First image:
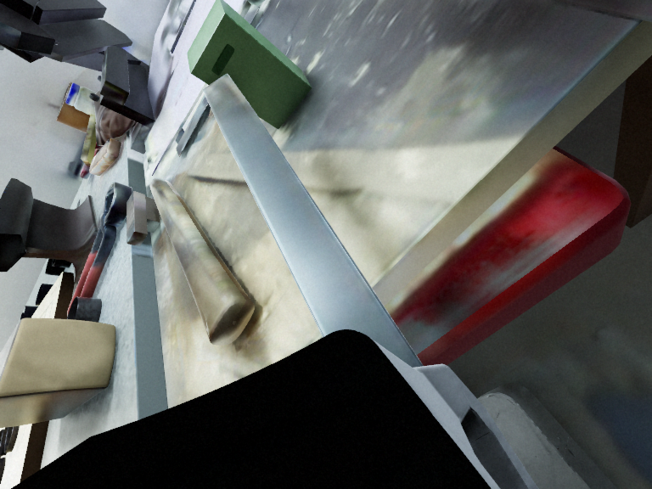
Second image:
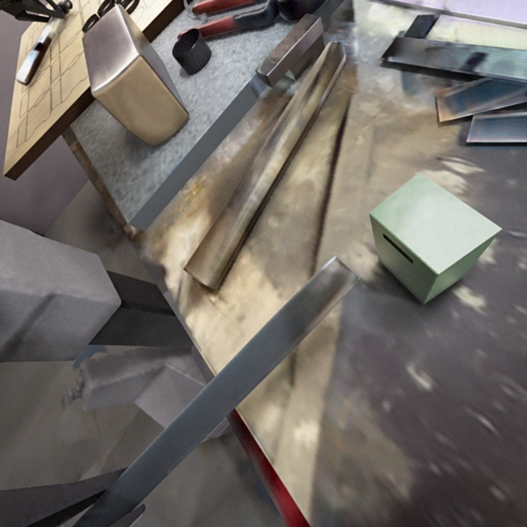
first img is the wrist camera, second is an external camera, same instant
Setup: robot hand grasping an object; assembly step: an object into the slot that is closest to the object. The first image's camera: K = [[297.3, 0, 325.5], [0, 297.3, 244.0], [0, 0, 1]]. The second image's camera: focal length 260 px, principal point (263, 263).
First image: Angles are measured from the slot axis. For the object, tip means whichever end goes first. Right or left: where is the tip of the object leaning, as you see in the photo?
left

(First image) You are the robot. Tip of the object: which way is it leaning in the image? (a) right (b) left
b

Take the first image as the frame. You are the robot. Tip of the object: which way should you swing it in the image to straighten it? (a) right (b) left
a

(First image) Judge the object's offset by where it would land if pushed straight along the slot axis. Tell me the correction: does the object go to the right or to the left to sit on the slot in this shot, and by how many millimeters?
To the right, 7.4 millimeters

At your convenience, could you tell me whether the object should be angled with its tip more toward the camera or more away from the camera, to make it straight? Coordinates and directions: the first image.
Toward

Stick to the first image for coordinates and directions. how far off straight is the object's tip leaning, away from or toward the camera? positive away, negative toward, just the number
+3°

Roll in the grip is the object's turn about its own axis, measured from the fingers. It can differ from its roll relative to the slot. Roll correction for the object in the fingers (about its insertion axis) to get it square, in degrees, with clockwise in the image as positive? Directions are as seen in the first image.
-22°

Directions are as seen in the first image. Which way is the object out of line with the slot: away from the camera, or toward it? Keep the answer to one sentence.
It is out of line away from the camera.

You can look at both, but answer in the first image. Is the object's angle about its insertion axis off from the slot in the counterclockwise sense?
No.

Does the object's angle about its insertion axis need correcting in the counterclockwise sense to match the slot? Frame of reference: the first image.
Yes.
